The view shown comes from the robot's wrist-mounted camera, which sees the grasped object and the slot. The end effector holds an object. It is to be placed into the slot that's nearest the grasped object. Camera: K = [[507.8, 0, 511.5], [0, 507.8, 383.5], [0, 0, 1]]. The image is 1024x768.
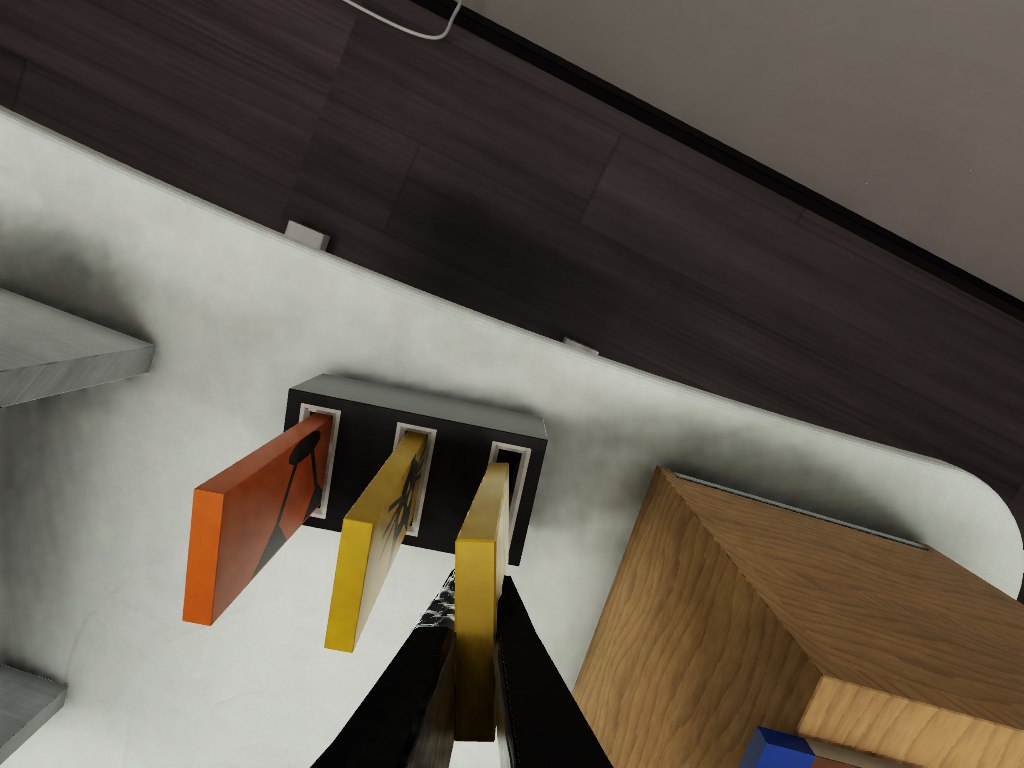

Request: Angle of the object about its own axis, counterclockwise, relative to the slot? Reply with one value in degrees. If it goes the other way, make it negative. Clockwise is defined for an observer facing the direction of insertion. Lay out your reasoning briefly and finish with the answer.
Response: Across its leading end, its midline runs from (488, 511) to (508, 511)
Matched to the slot, that would run from (488, 509) to (508, 513)
So it's rolled about 11° counterclockwise
Answer: +11

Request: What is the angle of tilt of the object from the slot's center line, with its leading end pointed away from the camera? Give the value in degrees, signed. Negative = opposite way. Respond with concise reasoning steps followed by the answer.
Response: Leading end at (498, 511)
50 mm back along its center line: (490, 558)
If it were straight, that would be at (492, 597)
The difference has a component of 36.0 px toward the camera
At about 3.61 px/mm, that's 36.0 / 3.61 = 10.0 mm
Its back end leans asin(10.0 / 50) = 12° that way, so its leading end points away from the camera
Answer: +12

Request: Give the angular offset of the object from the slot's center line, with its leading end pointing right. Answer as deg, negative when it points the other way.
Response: +1

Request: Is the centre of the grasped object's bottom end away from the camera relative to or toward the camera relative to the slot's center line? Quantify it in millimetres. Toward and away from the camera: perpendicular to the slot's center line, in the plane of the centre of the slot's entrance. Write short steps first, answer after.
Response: Leading end at (498, 511), slot at (500, 498)
Gap along the axis ≈ 6.1 mm
Pushed straight in, it lands at (499, 503)
Its miss has a component of 5.1 px away from the camera
Scale that way ≈ 2.6 px/mm
Offset = 5.1 / 2.6 = 2.0 mm
Answer: away, 2.0 mm

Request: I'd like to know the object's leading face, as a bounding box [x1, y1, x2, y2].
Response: [488, 462, 509, 560]

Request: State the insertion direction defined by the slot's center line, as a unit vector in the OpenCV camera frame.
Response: [0.01, -0.19, 0.98]
